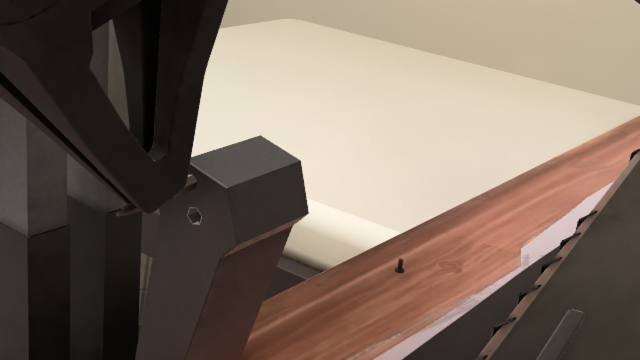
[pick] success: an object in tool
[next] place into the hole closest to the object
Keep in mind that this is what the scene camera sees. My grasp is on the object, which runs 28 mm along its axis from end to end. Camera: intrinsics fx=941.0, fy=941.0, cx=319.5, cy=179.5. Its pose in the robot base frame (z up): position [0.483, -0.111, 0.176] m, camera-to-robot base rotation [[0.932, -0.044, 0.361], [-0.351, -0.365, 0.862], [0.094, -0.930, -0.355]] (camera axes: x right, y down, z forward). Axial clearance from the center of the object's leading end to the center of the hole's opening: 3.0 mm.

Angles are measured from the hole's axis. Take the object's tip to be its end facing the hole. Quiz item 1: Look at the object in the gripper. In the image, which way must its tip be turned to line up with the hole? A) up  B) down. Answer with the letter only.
B
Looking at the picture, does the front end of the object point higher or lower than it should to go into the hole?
higher
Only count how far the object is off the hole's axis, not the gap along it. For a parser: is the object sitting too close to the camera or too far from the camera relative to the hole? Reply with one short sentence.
It is too close to the camera.
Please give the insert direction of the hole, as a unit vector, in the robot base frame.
[0.83, 0.55, 0.00]
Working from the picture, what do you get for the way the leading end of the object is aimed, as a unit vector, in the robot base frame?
[0.82, 0.58, 0.06]
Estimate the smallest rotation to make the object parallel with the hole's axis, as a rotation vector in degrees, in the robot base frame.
[-2, 3, -2]
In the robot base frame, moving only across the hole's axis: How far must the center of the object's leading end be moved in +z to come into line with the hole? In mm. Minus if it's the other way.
-12
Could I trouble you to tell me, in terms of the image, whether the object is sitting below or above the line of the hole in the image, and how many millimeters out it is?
Above, 9 mm
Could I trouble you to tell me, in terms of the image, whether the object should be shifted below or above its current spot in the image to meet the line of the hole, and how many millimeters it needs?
Below, 9 mm
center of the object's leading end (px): [191, 181]
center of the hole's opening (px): [194, 215]
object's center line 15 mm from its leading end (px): [153, 198]
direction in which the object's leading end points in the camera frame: [0.56, -0.30, 0.77]
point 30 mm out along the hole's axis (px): [114, 247]
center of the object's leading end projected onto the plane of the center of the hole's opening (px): [199, 178]
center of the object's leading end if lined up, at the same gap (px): [187, 218]
